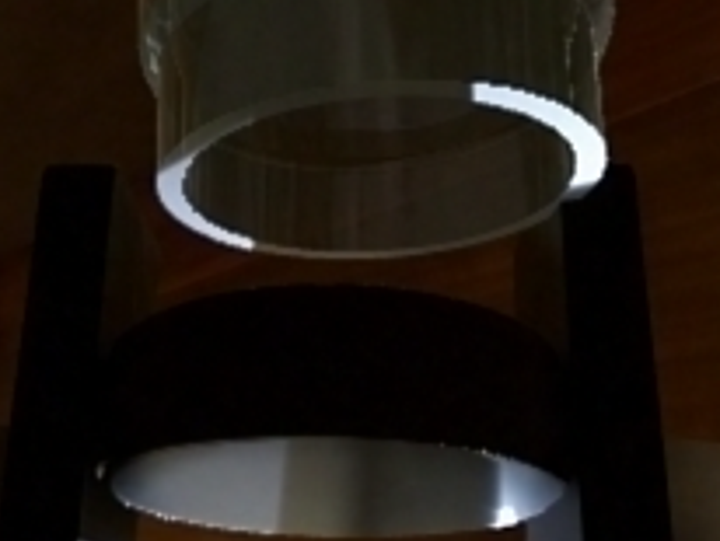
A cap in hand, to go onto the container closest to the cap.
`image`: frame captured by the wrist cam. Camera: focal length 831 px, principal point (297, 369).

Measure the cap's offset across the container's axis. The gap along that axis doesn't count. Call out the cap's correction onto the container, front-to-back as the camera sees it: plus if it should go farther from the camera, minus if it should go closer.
-12 mm
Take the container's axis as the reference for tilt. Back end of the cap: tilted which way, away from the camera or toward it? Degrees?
Toward the camera, 11°
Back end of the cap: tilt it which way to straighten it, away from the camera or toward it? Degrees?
Away from the camera, 11°
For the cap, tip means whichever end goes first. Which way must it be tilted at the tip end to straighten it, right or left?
left
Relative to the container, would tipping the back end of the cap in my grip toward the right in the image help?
Yes
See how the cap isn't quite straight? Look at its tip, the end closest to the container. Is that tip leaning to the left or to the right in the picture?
Right
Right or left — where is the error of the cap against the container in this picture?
Left
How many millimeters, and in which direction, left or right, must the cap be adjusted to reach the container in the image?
5 mm, right
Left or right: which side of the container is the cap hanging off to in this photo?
left
